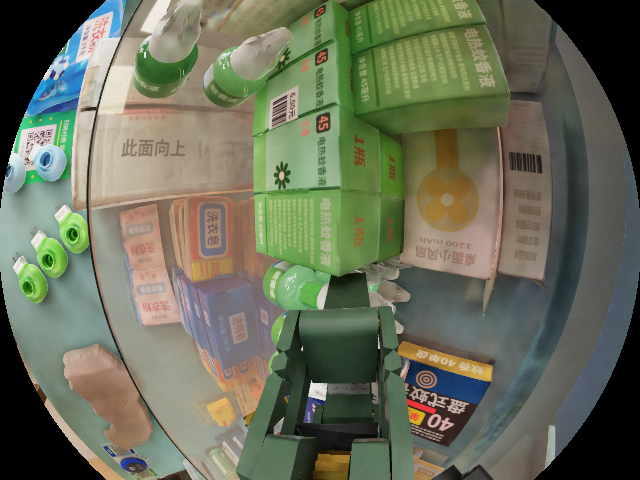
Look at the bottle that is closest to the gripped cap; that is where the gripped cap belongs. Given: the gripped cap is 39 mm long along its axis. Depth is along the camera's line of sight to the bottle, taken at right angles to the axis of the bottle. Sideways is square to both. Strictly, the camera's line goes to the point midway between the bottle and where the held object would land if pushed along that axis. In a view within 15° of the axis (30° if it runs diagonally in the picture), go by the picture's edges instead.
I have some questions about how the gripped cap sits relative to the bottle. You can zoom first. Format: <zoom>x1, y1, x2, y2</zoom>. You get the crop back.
<zoom>290, 240, 390, 340</zoom>
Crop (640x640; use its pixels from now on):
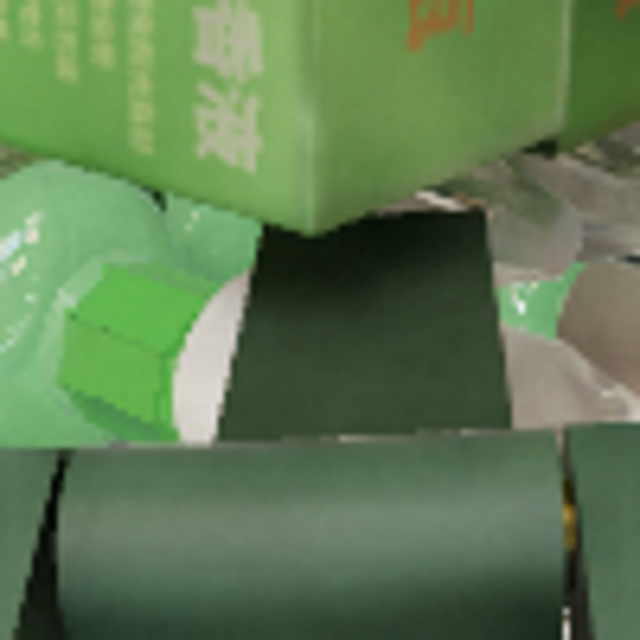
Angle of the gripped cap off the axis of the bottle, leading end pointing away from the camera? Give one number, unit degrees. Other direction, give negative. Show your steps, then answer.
If it were straight, the gripped cap would be seen about 54° from end-on
It's seen about 46° from end-on
Its tail end leans 54 - 46 = 8° toward the camera, so its leading end points away from the camera
Final answer: 8
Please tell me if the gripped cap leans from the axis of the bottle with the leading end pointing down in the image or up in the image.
Up
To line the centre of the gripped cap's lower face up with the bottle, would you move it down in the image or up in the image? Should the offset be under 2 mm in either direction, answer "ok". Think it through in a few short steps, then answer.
Leading end at (269, 364), bottle at (215, 380)
Gap along the axis ≈ 6.4 mm
Pushed straight on, it lands at (227, 349)
Its miss has a component of 33.0 px up in the image
Scale that way ≈ 8.5 px/mm
Offset = 33.0 / 8.5 = 3.9 mm
Final answer: Down
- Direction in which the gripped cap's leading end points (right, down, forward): [-0.58, -0.18, 0.79]
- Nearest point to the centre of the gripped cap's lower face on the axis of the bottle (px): (256, 396)
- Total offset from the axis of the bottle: 3.9 mm
